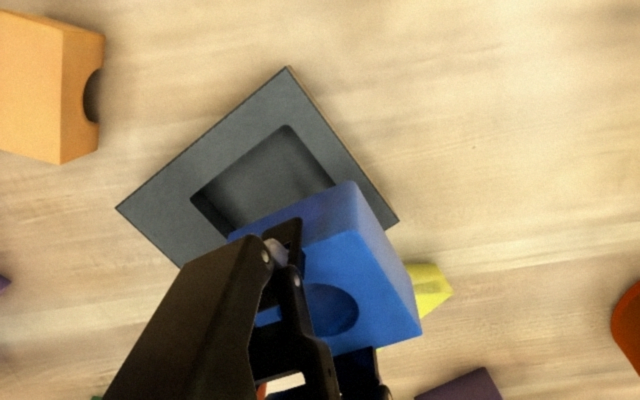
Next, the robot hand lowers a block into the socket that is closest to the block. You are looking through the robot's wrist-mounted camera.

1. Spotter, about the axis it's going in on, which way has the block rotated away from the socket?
Clockwise
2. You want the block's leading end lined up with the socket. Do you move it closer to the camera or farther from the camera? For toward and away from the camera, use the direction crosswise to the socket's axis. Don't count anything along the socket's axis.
closer
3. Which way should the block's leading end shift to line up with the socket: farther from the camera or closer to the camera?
closer
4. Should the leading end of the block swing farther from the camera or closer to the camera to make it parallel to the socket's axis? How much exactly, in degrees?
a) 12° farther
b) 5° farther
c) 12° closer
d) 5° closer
a
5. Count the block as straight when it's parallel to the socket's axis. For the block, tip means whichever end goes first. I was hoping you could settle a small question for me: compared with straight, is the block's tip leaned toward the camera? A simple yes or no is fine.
Yes
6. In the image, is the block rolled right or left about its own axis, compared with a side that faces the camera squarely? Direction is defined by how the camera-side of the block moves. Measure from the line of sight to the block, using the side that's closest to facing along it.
left
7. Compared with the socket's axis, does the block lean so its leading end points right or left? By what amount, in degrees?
2° right
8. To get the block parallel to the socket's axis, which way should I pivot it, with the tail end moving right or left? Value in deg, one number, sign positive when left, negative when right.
-2
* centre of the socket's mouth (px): [277, 209]
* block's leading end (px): [321, 256]
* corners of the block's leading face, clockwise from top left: [226, 233], [352, 176], [411, 278], [298, 315]
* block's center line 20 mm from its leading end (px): [319, 283]
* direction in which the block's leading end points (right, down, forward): [0.05, -0.55, 0.83]
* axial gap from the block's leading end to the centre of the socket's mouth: 35.0 mm
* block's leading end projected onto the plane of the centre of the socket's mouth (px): [320, 228]
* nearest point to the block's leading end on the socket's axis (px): [270, 235]
